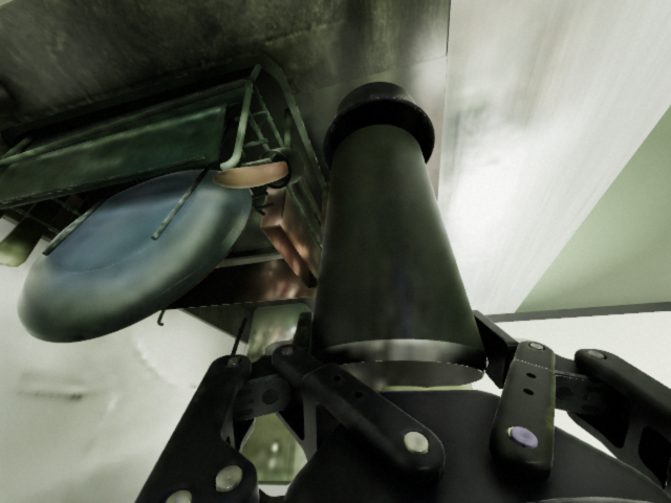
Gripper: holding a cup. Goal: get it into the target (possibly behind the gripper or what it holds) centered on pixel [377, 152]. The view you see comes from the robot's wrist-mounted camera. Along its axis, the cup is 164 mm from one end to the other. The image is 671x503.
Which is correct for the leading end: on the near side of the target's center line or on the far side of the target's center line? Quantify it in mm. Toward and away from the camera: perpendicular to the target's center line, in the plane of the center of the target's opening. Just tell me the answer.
far side, 9.0 mm
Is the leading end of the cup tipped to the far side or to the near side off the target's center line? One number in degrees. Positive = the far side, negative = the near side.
1.3
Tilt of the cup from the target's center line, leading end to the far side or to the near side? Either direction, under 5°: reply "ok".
ok
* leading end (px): (376, 165)
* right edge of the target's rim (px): (431, 142)
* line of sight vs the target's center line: 37.8°
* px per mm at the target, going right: 1.3
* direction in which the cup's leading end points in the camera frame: [0.02, -0.82, 0.57]
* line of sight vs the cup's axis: 38.9°
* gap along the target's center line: 4.4 mm
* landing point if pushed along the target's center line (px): (375, 161)
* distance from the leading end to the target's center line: 9.3 mm
